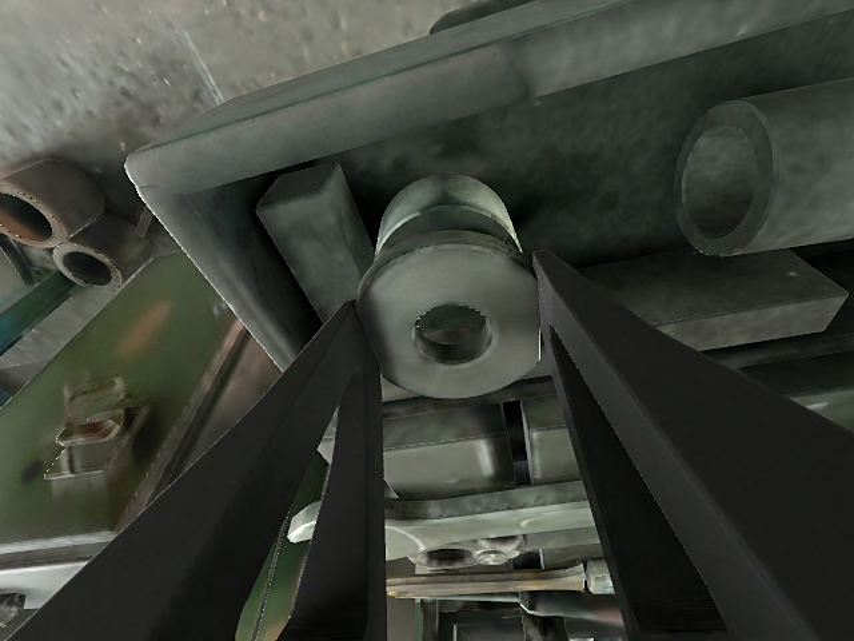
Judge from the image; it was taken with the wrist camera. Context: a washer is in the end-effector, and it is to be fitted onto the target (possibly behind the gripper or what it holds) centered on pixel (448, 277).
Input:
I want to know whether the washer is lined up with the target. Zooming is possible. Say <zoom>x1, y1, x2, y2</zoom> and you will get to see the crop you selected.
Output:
<zoom>360, 100, 700, 440</zoom>
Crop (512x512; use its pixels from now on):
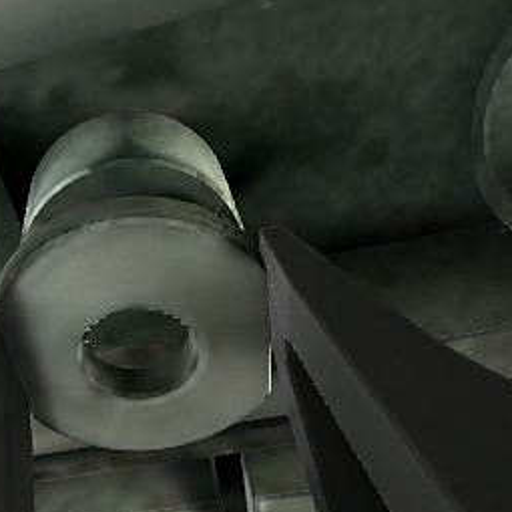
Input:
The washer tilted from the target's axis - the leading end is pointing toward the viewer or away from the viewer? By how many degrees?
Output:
2.5° away
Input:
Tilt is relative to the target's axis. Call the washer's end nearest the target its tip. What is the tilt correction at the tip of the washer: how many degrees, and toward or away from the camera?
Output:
2.5° toward the camera
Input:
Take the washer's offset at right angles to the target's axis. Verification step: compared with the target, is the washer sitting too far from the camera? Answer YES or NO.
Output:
YES
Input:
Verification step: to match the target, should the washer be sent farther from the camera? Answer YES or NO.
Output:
NO
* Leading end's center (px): [135, 327]
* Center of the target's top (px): [132, 268]
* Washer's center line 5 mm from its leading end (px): [136, 348]
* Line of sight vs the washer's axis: 39.4°
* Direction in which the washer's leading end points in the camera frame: [0.02, -0.64, 0.77]
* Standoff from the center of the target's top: 13.5 mm
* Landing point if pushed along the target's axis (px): [131, 277]
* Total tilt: 2.9°
